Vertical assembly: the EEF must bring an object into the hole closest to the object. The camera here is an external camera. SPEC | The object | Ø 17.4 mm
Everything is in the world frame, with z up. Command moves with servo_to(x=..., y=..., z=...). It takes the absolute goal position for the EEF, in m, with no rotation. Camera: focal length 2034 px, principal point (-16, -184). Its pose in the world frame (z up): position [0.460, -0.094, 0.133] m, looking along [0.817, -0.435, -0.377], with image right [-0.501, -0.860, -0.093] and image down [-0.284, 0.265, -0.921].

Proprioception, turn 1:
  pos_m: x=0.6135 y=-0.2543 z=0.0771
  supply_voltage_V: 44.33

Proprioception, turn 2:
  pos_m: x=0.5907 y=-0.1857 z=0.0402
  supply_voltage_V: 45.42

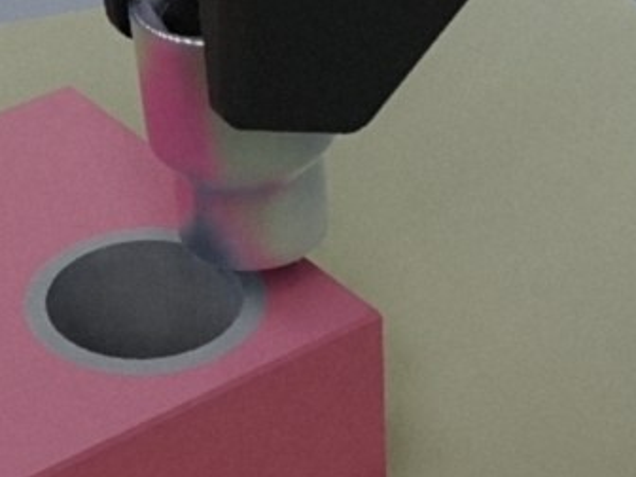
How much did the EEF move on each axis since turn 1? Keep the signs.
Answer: x=-0.0228 y=0.0686 z=-0.0369
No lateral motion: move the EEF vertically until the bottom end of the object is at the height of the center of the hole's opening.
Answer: servo_to(x=0.5907, y=-0.1857, z=0.0366)
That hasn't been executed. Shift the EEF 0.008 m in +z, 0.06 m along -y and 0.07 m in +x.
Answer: servo_to(x=0.6607, y=-0.2457, z=0.0482)
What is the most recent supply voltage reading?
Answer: 45.42 V
